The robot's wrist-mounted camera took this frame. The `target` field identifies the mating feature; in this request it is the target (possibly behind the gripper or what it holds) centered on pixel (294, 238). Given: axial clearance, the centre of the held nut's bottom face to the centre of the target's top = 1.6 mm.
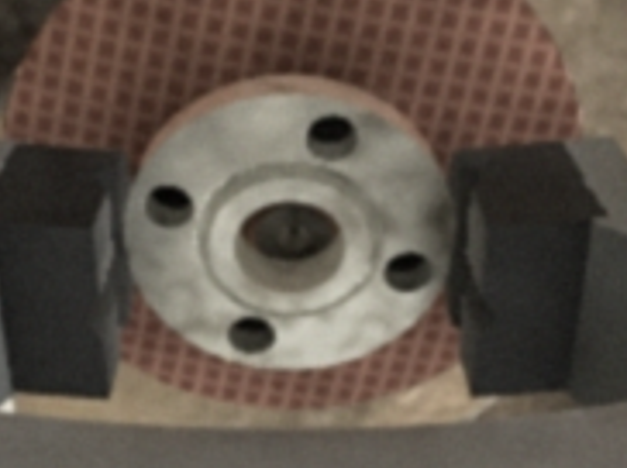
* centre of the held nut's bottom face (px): (289, 217)
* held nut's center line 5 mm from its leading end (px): (289, 242)
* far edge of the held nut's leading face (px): (290, 341)
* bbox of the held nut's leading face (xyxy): [130, 74, 447, 341]
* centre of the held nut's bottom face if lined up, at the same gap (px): (294, 246)
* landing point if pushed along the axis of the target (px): (289, 209)

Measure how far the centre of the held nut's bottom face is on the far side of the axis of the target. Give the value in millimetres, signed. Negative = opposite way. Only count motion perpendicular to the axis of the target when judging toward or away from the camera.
-3.3

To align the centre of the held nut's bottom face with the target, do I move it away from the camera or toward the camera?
away
